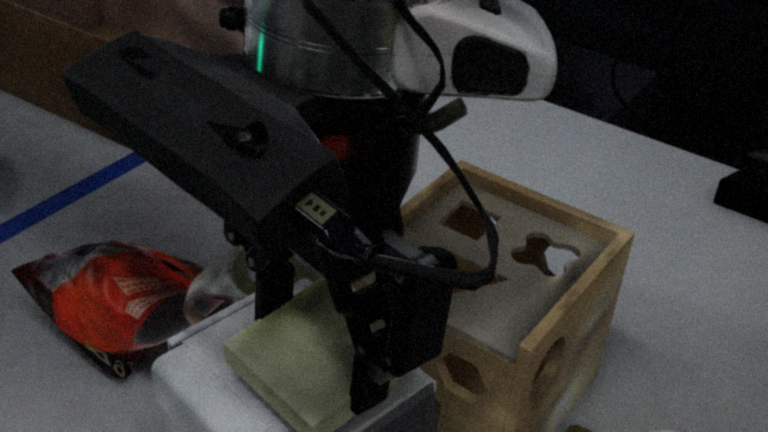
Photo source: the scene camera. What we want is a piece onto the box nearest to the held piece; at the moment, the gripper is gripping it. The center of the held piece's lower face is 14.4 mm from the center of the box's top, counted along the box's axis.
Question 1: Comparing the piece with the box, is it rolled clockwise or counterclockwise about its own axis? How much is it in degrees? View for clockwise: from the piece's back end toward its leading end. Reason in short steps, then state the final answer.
Across its leading end, its midline runs from (267, 402) to (376, 324)
Matched to the box, that would run from (267, 403) to (376, 324)
So it's rolled about 0°
=> 0°
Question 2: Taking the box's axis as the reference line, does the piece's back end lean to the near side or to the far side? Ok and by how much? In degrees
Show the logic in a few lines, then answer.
If it were straight, the piece would be seen about 43° from end-on
It's seen about 41° from end-on
Its back end leans 43 - 41 = 2° to the near side, so its leading end points to the far side
=> Near side, 2°
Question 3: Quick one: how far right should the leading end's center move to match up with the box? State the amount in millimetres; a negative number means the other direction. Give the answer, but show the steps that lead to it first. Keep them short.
Leading end at (323, 362), box at (293, 366)
Gap along the axis ≈ 14.4 mm
Pushed straight on, it lands at (324, 380)
Its miss has a component of 30.6 px right
Scale that way ≈ 1.81 px/mm
Offset = 30.6 / 1.81 = 16.9 mm
=> -16.9
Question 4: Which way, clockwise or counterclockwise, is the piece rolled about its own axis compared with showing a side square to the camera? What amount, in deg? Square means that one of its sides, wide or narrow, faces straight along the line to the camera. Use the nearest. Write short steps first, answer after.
Across its leading end, its midline runs from (267, 402) to (376, 324)
Square to the camera, that would run from (253, 374) to (393, 350)
So it's rolled about 33° counterclockwise
=> Counterclockwise, 33°
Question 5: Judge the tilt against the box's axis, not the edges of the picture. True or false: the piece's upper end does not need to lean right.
false
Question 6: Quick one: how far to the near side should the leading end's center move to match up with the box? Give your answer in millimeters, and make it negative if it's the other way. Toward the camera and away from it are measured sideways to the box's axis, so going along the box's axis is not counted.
-11.6
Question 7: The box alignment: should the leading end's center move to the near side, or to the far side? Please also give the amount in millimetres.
Far side, 11.6 mm
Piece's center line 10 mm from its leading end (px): (321, 349)
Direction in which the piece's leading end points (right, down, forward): [0.06, 0.76, 0.65]
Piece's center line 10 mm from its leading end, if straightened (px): (323, 349)
